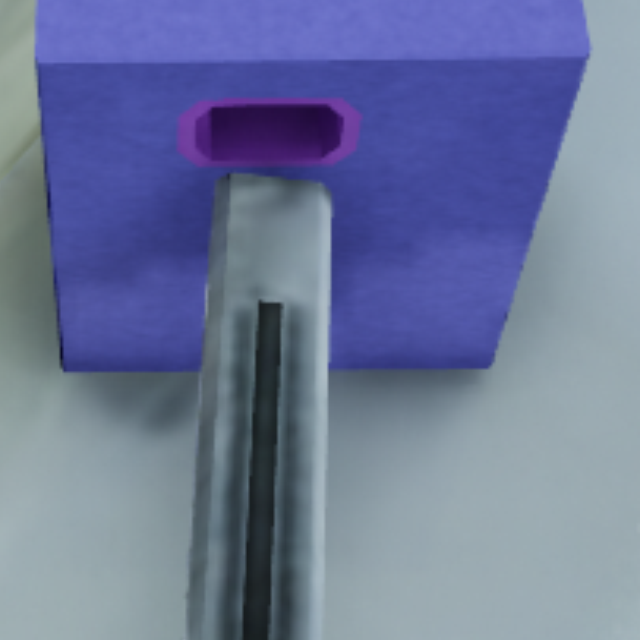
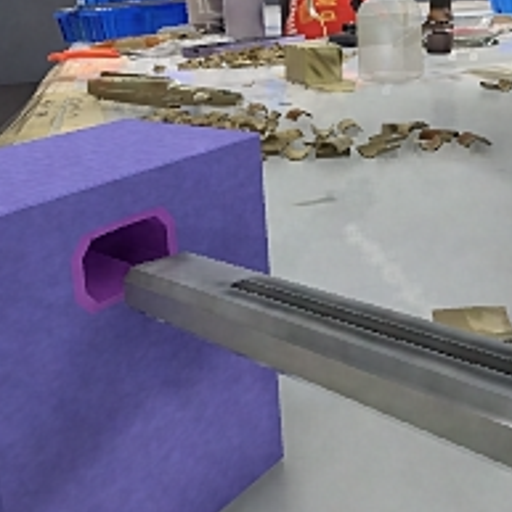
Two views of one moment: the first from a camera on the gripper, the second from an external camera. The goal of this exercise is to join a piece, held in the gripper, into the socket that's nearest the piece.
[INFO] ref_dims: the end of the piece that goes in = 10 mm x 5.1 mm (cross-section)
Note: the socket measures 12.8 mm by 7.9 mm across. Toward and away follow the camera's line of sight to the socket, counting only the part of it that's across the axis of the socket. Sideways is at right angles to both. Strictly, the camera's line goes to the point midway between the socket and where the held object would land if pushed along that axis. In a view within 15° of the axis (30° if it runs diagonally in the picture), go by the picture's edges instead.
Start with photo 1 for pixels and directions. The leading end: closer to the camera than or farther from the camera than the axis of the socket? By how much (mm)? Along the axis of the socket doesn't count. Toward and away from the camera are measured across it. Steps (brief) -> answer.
Photo 1: leading end at x=271, y=195, socket at x=268, y=132
Photo 2: leading end at x=160, y=280, socket at x=128, y=257
Let g be the gap along the axis, d the offset away from photo 1's camera, and s the offset to the right in photo 1
s ≈ 0.0 mm
In photo 1 it looks 5.4 mm out along the axis: 0.8 g + 0.6 d = 5.4
In photo 2 it looks 1.3 mm across the axis (down is positive): 0.79 d - 0.61 s = 1.3
Solving: g = 5.5 mm, d = 1.6 mm
Answer: 1.6 mm farther
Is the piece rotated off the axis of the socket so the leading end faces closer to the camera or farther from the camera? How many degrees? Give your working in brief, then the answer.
If it were straight, the piece would be seen about 55° from end-on
It's seen about 51° from end-on
Its rear end leans 55 - 51 = 4° closer to the camera, so its leading end points farther from the camera
Answer: 4 degrees farther
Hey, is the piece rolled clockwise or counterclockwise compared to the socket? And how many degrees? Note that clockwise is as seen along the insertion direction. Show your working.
Across its leading end, its midline runs from x=214, y=189 to x=329, y=201
Matched to the socket, that would run from x=213, y=192 to x=330, y=198
So it's rolled about 5° clockwise
Answer: 5 degrees clockwise
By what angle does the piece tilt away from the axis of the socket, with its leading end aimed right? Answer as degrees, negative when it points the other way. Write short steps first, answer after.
Leading end at x=271, y=195
30 mm back along its center line: x=257, y=500
If it were straight, that would be at x=289, y=511
The difference has a component of 31.1 px left
At about 13.01 px/mm, that's 31.1 / 13.01 = 2.4 mm
Its rear end leans asin(2.4 / 30) = 5° that way, so its leading end points right
Answer: 5
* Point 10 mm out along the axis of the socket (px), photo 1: x=273, y=227
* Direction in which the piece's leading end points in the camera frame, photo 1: [0.09, -0.81, 0.58]
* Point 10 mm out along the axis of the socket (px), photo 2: x=185, y=276
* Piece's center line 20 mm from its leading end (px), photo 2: x=288, y=325
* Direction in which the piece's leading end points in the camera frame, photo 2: [-0.64, -0.01, 0.77]
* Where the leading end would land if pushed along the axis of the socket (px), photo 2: x=130, y=269
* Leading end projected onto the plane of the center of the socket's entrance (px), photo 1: x=268, y=144
